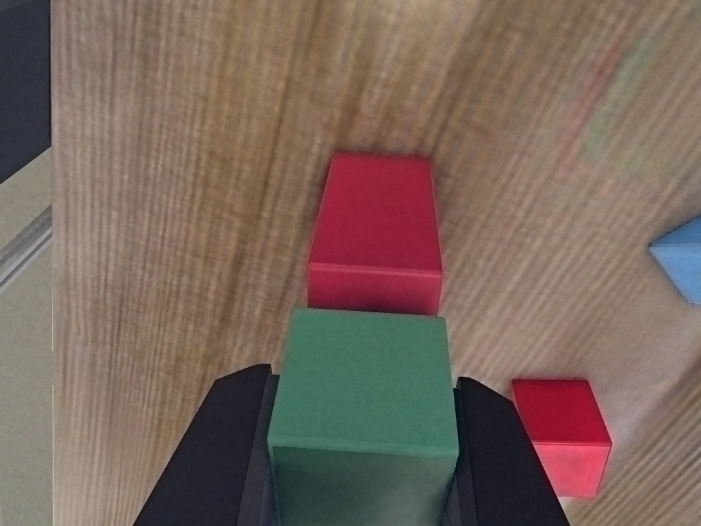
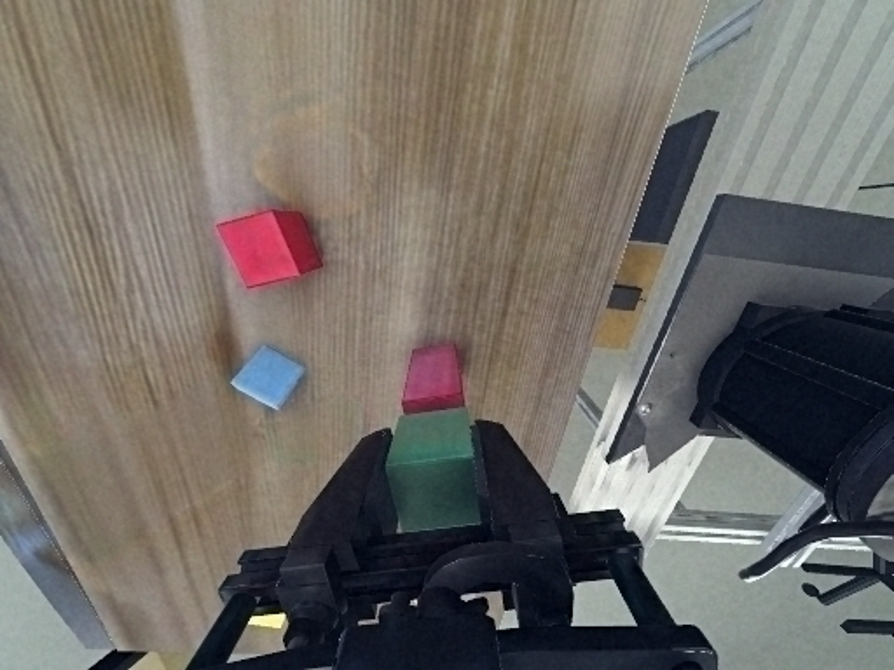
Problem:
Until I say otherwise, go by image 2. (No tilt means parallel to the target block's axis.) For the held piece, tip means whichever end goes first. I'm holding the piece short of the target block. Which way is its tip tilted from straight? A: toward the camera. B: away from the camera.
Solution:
B
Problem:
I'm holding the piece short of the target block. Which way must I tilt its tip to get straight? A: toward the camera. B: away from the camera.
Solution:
A
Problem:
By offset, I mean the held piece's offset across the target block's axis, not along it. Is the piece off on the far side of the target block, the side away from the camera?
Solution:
No
